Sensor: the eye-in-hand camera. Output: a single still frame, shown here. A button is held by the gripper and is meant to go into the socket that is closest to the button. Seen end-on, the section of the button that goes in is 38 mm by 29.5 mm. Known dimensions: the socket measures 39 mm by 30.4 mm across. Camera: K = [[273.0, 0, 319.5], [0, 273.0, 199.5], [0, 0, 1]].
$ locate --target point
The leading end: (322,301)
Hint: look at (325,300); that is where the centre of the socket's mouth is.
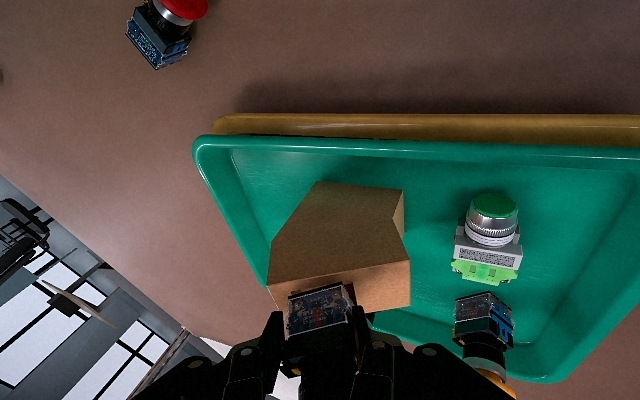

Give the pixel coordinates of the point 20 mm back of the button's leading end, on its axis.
(324,333)
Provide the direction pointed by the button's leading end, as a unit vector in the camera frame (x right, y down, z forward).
[-0.06, -0.58, 0.81]
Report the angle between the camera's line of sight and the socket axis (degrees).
56.2
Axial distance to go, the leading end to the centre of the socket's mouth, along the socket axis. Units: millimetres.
4 mm
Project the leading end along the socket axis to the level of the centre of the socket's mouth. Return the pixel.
(322,295)
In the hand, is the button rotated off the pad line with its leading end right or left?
Left
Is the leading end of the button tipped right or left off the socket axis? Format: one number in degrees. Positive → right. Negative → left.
0.0
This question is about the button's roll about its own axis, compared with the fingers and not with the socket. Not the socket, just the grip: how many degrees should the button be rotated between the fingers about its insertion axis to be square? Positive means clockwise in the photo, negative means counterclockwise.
16.4°
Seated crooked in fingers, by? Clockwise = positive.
-16.4°
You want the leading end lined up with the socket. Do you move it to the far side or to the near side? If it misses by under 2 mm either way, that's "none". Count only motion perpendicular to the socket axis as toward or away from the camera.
Far side
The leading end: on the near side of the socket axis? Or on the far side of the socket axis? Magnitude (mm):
5 mm to the near side
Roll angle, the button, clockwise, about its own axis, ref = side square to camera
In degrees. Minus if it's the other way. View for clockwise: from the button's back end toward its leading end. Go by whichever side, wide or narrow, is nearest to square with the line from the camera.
-17.6
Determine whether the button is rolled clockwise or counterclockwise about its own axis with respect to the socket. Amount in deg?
9.2 degrees counterclockwise
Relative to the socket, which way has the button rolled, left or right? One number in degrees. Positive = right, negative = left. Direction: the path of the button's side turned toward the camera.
-9.2
